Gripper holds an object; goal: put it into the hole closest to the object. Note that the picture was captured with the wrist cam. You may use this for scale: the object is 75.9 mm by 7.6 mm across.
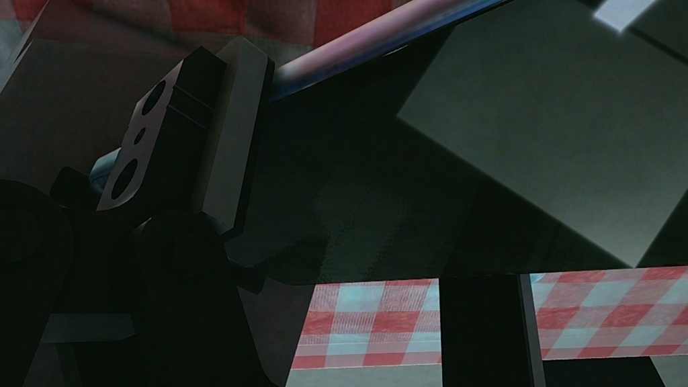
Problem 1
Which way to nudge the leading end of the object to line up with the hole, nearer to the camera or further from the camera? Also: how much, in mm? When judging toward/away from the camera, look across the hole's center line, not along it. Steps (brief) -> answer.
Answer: Leading end at (199, 231), hole at (171, 237)
Gap along the axis ≈ 16.6 mm
Pushed straight in, it lands at (176, 235)
Its miss has a component of 4.4 px further from the camera
Scale that way ≈ 2.82 px/mm
Offset = 4.4 / 2.82 = 1.6 mm
=> nearer, 1.6 mm
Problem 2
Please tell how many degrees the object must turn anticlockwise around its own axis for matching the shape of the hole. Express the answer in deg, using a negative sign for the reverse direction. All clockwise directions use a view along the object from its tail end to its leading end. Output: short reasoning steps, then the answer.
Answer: Across its leading end, its midline runs from (195, 242) to (204, 220)
Matched to the hole, that would run from (195, 242) to (204, 220)
So it's rolled about 0°
=> 0
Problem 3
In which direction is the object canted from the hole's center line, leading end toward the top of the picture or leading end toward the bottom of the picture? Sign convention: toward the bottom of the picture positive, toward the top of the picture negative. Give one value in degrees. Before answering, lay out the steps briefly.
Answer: Leading end at (199, 231)
50 mm back along its center line: (295, 211)
If it were straight, that would be at (296, 213)
The difference has a component of 1.9 px toward the top of the picture
At about 4.01 px/mm, that's 1.9 / 4.01 = 0.5 mm
Its tail end leans asin(0.5 / 50) = 1° that way, so its leading end points toward the bottom of the picture
=> +1
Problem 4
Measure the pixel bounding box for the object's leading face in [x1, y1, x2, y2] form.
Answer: [95, 172, 284, 281]
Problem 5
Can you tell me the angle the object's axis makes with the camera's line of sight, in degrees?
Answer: 28°
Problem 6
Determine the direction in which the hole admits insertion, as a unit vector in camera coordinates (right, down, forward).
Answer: [-0.66, 0.14, 0.74]
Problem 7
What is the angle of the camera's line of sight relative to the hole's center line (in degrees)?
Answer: 26°
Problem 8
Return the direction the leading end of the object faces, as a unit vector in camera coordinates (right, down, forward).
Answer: [-0.66, 0.15, 0.73]
